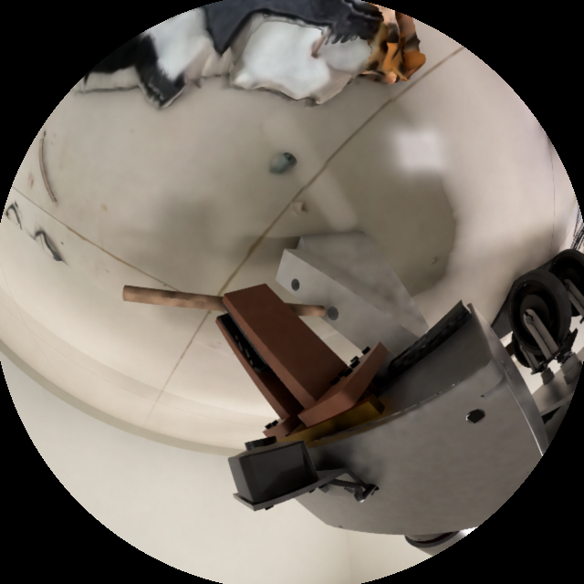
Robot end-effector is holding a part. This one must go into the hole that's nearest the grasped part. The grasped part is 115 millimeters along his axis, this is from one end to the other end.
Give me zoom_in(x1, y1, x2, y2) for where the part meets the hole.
zoom_in(270, 270, 370, 370)
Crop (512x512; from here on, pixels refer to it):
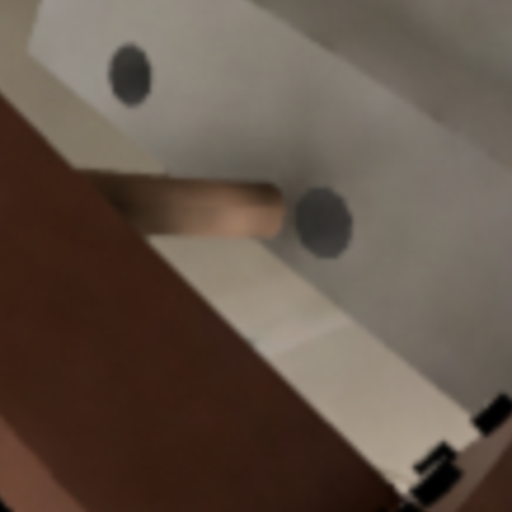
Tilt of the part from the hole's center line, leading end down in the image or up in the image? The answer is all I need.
Down
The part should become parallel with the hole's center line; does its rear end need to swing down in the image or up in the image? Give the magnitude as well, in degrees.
12.6 deg down
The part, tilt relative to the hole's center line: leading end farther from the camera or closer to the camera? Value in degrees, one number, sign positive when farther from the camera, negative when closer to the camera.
-8.1
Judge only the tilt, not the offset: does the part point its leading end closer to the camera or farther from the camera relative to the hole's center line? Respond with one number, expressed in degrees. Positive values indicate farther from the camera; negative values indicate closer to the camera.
-8.1
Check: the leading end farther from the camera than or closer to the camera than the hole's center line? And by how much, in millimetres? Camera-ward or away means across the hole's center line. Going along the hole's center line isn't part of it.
6.0 mm farther
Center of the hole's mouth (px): (323, 223)
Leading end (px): (267, 209)
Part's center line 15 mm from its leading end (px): (171, 203)
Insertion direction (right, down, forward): [0.74, -0.08, 0.67]
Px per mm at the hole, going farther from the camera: 6.3
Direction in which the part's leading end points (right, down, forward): [0.85, 0.10, 0.52]
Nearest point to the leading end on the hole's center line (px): (309, 226)
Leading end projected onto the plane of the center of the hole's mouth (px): (281, 206)
